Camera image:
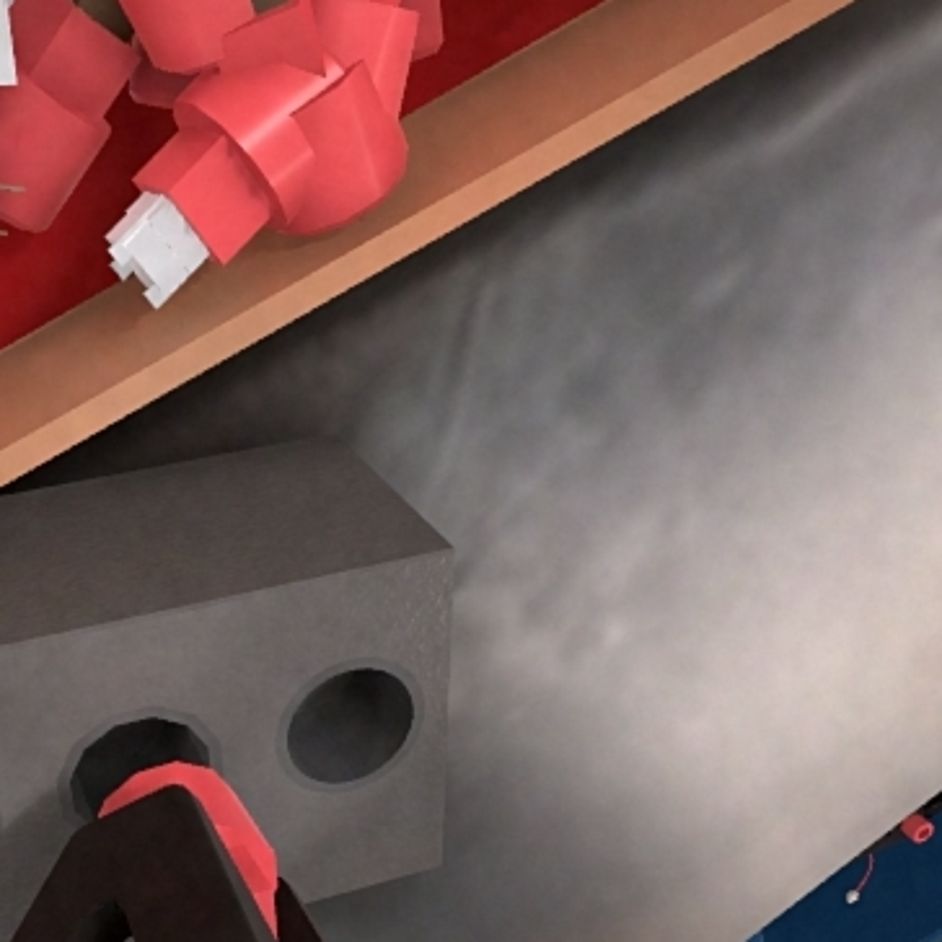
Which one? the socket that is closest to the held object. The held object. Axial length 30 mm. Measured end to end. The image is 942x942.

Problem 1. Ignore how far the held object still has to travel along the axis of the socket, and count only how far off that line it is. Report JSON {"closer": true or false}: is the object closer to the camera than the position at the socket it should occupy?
{"closer": true}

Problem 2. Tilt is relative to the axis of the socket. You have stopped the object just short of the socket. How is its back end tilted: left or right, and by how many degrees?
Right, 4°
